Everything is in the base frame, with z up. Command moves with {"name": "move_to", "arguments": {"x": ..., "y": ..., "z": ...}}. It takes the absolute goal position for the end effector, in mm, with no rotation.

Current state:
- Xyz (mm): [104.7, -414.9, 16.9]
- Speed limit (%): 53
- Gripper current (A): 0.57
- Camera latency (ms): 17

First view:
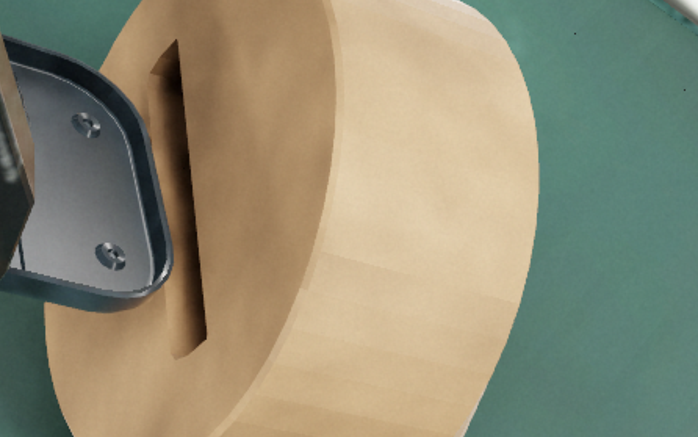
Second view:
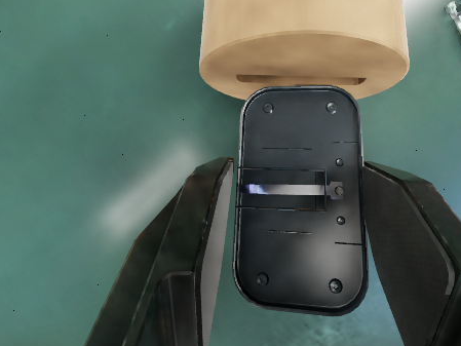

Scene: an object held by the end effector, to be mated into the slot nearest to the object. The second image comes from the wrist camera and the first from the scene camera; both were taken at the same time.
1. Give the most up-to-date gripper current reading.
0.57 A

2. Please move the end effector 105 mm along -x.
{"name": "move_to", "arguments": {"x": -0.3, "y": -414.9, "z": 16.9}}
